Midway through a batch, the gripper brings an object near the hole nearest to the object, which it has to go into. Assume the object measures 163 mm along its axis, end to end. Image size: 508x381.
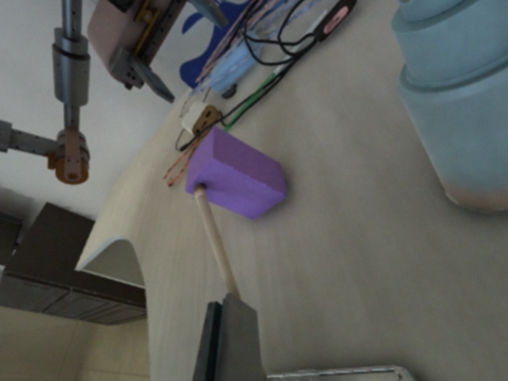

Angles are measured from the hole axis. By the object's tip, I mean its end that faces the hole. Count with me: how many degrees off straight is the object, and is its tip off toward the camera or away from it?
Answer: 4 degrees, toward the camera.
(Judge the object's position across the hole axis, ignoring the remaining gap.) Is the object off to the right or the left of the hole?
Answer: It's off to the left.
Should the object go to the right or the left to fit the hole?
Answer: It should go to the right.
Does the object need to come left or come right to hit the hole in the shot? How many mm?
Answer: Right, 3 mm
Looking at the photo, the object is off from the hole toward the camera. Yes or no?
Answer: Yes
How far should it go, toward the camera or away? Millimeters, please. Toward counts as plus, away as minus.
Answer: -3 mm
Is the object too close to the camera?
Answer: Yes.
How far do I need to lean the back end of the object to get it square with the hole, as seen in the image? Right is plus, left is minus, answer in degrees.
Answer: -19°
